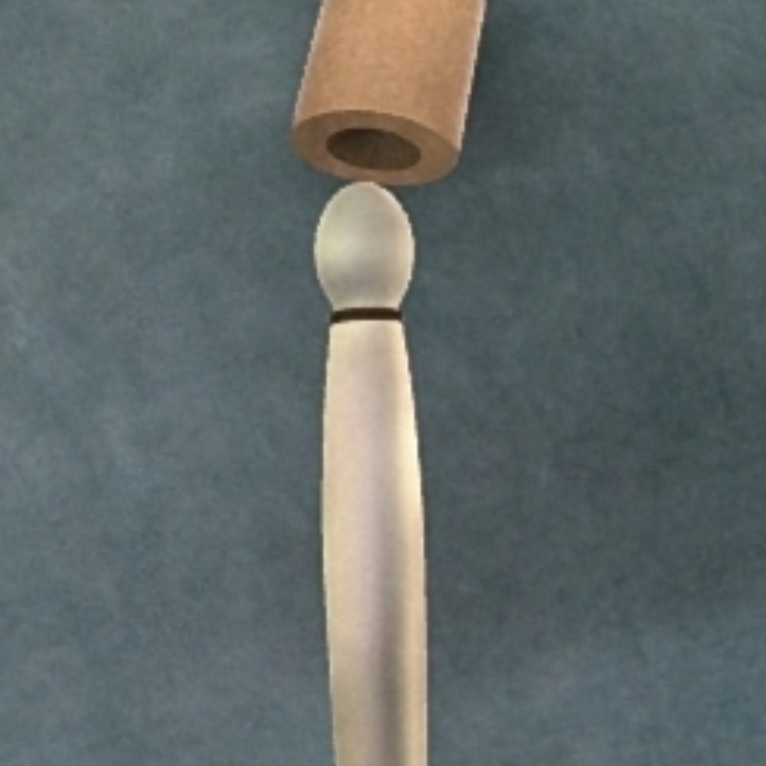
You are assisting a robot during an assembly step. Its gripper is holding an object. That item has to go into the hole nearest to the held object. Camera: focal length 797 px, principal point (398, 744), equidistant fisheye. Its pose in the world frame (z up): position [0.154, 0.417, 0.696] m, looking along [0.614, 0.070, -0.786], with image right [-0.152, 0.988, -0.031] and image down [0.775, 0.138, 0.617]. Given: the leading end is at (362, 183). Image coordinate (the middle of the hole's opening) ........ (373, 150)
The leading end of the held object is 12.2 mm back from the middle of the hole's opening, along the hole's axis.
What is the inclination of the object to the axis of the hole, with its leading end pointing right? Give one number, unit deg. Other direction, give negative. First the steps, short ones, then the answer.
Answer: Leading end at (362, 183)
50 mm back along its center line: (371, 489)
If it were straight, that would be at (310, 487)
The difference has a component of 63.2 px right
At about 6.53 px/mm, that's 63.2 / 6.53 = 9.7 mm
Its rear end leans asin(9.7 / 50) = 11° that way, so its leading end points left
=> -11

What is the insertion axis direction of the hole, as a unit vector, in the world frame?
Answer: [-0.91, 0.00, -0.40]

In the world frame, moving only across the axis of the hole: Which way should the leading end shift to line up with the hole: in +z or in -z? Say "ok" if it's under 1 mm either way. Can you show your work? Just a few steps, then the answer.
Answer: Move right ≈ 0.7 mm, along [0.03, 1.00, -0.08]
Move away from the camera ≈ 10.9 mm, along [0.40, -0.08, -0.91]
z: 0.7 × -0.08 + 10.9 × -0.91 = -10.0 mm
=> -z

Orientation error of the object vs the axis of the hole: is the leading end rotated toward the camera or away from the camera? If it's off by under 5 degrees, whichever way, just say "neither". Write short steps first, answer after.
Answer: If it were straight, the object would be seen about 65° from end-on
It's seen about 74° from end-on
Its rear end leans 74 - 65 = 9° away from the camera, so its leading end points toward the camera
=> Toward

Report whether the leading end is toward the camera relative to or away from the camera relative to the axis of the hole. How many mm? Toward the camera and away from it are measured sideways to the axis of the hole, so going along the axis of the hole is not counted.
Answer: Toward, 10.9 mm

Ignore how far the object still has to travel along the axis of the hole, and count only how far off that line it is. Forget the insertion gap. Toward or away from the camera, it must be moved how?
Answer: Away from the camera

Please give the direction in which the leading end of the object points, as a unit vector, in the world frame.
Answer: [-0.95, -0.18, -0.24]

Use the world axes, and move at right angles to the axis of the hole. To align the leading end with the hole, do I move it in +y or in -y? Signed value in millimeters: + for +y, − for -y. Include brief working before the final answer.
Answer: Move right ≈ 0.7 mm, along [0.03, 1.00, -0.08]
Move away from the camera ≈ 10.9 mm, along [0.40, -0.08, -0.91]
y: 0.7 × 1.0 + 10.9 × -0.08 = -0.2 mm
=> -0.2
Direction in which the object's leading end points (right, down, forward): [-0.03, -0.91, -0.41]
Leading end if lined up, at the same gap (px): (361, 210)
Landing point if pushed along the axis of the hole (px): (375, 120)
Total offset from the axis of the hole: 11.0 mm
